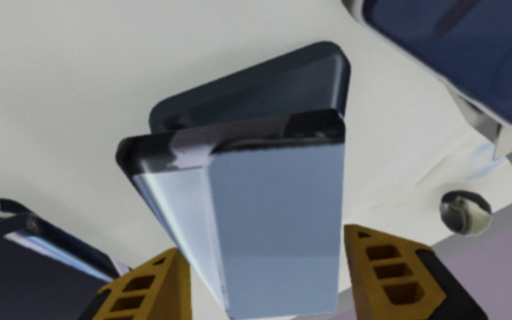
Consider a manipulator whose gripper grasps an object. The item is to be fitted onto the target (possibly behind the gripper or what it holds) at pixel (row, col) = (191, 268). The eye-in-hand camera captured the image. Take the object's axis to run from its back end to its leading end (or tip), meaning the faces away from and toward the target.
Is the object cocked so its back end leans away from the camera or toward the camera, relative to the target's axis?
Toward
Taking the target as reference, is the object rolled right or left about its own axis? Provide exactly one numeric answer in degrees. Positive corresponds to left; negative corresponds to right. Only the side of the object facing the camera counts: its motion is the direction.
0
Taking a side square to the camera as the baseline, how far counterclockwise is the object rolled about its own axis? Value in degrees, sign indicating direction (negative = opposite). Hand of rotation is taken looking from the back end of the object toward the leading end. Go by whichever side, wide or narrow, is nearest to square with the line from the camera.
7
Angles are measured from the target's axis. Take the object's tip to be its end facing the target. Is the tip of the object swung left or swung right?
It's swung right.
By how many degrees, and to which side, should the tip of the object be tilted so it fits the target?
13° to the left
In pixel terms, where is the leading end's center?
(258, 241)
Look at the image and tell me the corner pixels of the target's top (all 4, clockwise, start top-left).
(139, 121), (356, 50), (330, 225), (224, 262)
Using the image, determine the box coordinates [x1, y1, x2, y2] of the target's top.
[139, 50, 356, 262]
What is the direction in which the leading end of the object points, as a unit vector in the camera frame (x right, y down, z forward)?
[-0.05, -0.78, 0.62]
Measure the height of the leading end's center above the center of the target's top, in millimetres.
22.8 mm
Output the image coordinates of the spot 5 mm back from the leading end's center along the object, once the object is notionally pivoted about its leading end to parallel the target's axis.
(262, 251)
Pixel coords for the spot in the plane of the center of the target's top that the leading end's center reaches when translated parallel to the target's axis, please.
(243, 199)
